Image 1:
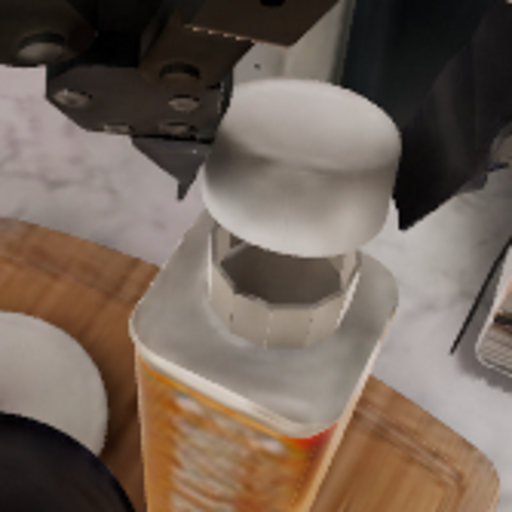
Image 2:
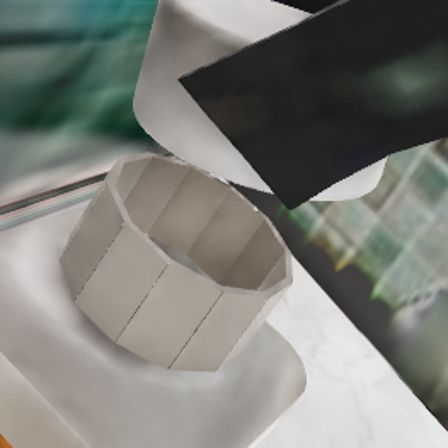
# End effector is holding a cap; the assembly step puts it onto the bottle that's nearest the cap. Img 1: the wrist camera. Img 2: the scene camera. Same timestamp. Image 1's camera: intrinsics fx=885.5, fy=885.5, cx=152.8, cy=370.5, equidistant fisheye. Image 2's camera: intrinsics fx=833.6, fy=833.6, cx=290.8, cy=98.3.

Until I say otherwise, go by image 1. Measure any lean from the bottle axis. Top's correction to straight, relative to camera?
15° toward the camera.
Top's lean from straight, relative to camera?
15° away from the camera.
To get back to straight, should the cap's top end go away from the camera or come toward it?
Toward
